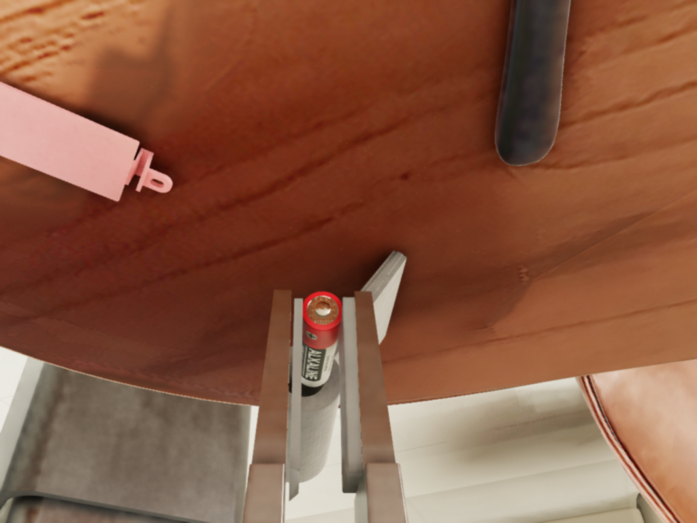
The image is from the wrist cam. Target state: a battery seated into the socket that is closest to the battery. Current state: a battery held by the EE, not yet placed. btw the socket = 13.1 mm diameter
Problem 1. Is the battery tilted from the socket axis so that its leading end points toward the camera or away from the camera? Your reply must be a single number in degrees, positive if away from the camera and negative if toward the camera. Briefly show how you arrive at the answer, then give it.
Leading end at (313, 371)
30 mm back along its center line: (319, 331)
If it were straight, that would be at (321, 310)
The difference has a component of 20.3 px toward the camera
At about 3.09 px/mm, that's 20.3 / 3.09 = 6.6 mm
Its back end leans asin(6.6 / 30) = 13° that way, so its leading end points away from the camera
=> 13
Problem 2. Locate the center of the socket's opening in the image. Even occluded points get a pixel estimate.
(303, 377)
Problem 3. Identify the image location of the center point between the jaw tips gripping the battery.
(321, 311)
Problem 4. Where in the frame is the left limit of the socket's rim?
(282, 375)
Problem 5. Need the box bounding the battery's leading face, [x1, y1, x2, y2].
[295, 354, 330, 387]
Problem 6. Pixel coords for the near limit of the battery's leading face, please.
(311, 387)
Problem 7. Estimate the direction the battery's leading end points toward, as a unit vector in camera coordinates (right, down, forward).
[-0.10, 0.49, 0.87]
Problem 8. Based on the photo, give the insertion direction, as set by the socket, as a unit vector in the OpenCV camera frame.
[-0.11, 0.67, 0.74]
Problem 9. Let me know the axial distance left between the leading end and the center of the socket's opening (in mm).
4.0
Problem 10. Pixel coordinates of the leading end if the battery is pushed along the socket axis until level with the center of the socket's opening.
(312, 378)
